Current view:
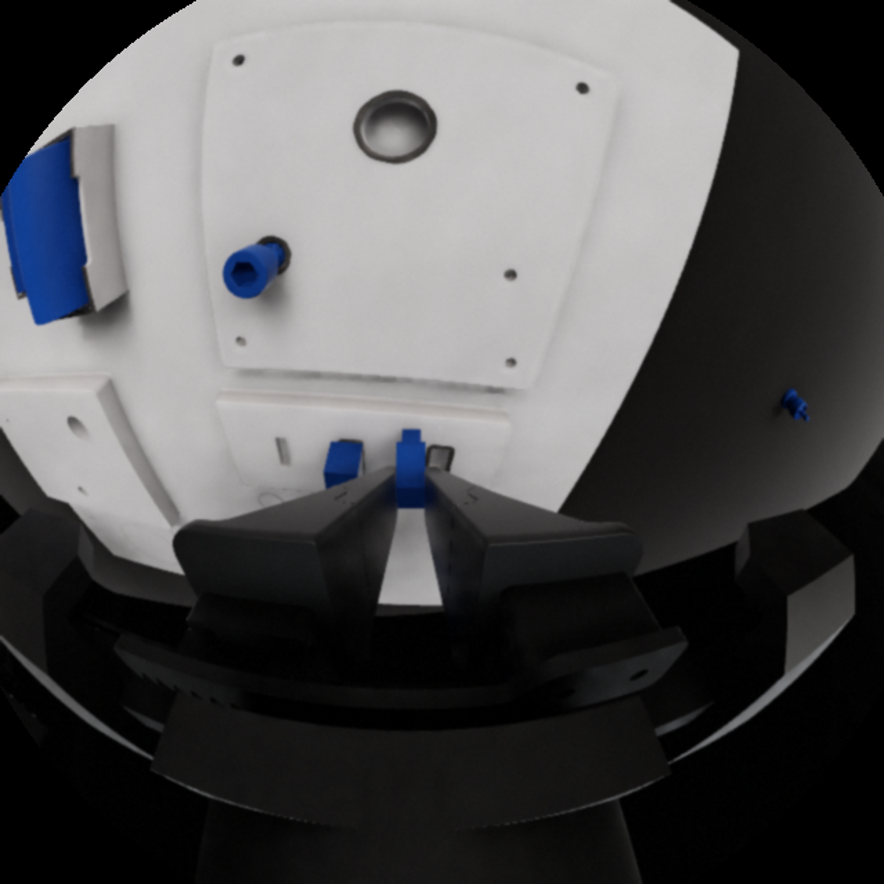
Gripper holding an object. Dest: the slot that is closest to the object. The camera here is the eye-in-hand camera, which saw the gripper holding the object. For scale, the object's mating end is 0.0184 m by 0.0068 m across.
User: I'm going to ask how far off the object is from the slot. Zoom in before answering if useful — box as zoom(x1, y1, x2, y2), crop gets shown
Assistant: zoom(330, 340, 510, 520)
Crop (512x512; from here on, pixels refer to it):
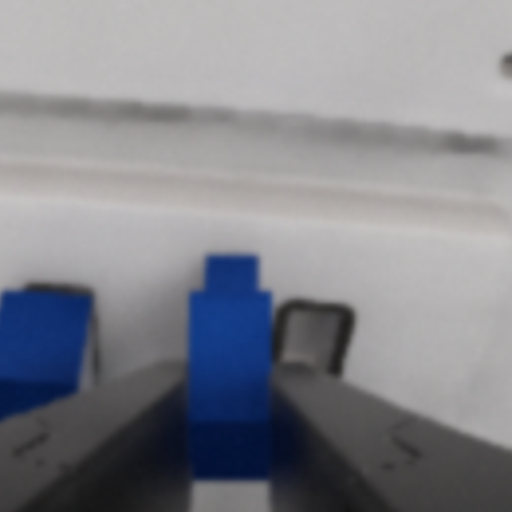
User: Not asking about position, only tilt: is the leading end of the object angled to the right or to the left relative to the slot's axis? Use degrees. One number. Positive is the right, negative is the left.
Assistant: 0
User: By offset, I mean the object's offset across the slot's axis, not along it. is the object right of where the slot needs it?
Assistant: no
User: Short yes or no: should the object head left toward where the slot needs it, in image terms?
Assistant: No
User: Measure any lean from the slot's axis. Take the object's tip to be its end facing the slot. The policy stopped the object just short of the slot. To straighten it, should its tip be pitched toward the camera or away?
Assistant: Its tip should be pitched toward the camera.
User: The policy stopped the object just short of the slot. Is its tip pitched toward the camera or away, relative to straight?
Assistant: Its tip is pitched away from the camera.
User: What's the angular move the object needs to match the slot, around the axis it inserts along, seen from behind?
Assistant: 6 degrees clockwise
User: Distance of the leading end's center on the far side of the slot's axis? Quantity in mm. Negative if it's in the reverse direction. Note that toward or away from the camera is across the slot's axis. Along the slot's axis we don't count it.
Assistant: -12.6
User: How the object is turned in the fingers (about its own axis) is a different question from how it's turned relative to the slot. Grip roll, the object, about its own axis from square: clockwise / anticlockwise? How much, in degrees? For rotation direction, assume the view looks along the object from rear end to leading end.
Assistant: 0°
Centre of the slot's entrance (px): [306, 359]
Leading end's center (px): [233, 311]
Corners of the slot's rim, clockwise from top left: [290, 309], [343, 313], [321, 404], [272, 401]
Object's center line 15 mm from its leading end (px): [231, 385]
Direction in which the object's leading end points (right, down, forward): [-0.05, -0.59, 0.81]
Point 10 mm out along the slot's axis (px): [310, 412]
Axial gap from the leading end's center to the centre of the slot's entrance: 2.6 mm
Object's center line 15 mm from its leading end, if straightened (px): [232, 396]
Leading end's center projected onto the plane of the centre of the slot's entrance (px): [233, 298]
